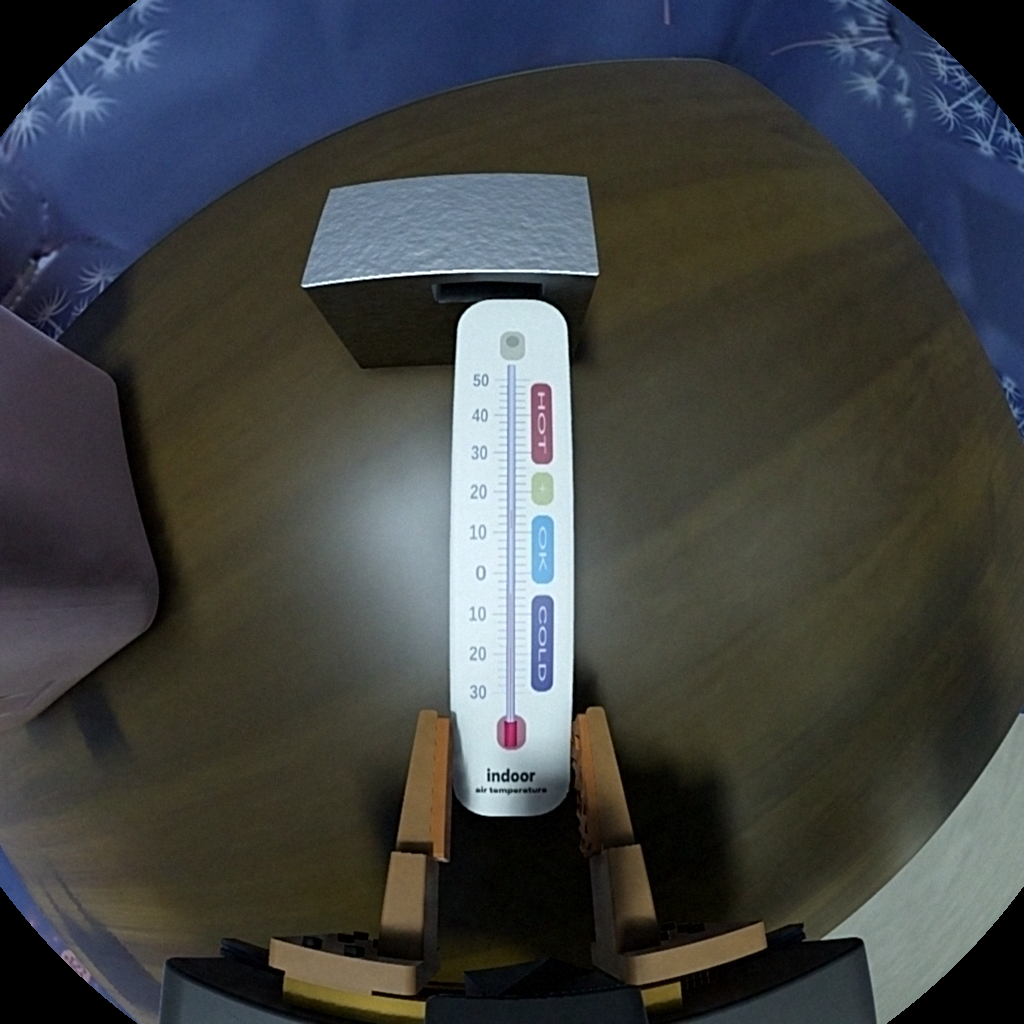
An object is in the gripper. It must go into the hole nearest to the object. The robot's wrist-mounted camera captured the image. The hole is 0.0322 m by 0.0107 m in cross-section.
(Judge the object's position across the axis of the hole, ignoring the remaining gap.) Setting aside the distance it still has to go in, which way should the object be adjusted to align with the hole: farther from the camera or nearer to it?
Nearer
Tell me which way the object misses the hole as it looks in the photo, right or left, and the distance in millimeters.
Right, 7.2 millimeters
